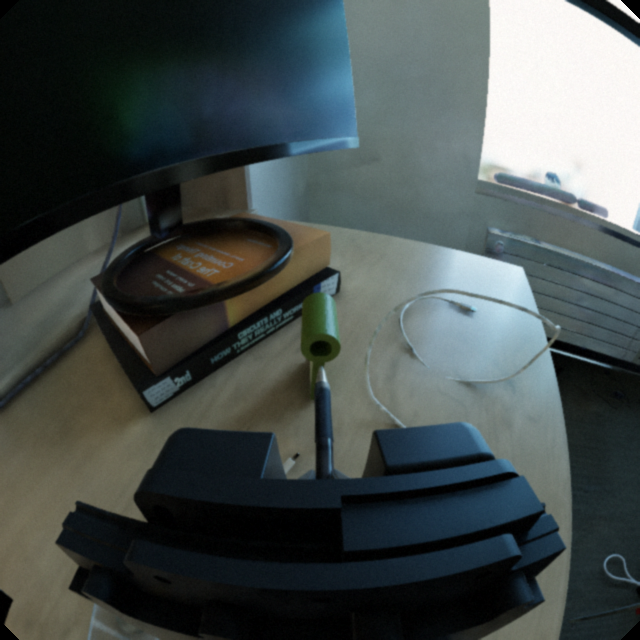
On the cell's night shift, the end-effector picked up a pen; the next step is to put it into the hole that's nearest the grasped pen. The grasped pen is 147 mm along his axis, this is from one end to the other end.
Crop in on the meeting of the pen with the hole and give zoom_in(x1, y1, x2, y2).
zoom_in(290, 330, 400, 440)
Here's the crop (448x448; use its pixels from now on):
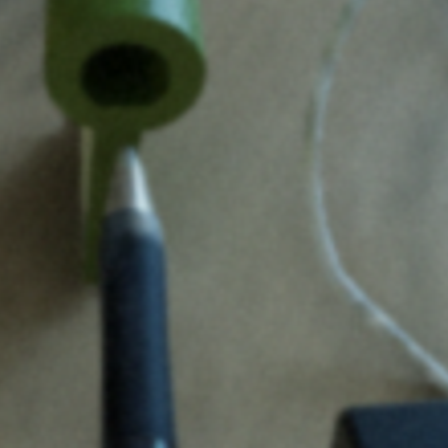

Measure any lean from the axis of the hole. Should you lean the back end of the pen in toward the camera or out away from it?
toward

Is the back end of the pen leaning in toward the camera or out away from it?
away

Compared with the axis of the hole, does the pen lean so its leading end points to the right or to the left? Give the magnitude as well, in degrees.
1° right

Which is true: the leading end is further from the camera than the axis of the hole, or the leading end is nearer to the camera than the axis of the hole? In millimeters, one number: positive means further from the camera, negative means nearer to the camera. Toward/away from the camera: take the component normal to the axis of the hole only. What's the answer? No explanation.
10

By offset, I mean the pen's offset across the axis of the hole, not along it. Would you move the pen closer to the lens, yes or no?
Yes

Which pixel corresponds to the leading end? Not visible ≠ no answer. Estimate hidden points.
[127, 151]

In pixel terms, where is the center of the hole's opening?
[125, 78]

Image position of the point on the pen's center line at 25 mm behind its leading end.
[129, 269]

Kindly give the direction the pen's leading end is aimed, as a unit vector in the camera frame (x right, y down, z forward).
[-0.01, -0.63, 0.77]

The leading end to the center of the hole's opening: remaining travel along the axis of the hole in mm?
8 mm

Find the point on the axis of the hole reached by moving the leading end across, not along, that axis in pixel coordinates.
[126, 110]

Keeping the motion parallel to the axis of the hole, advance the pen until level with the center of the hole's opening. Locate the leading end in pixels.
[126, 119]

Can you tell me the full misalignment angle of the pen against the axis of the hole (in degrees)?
2
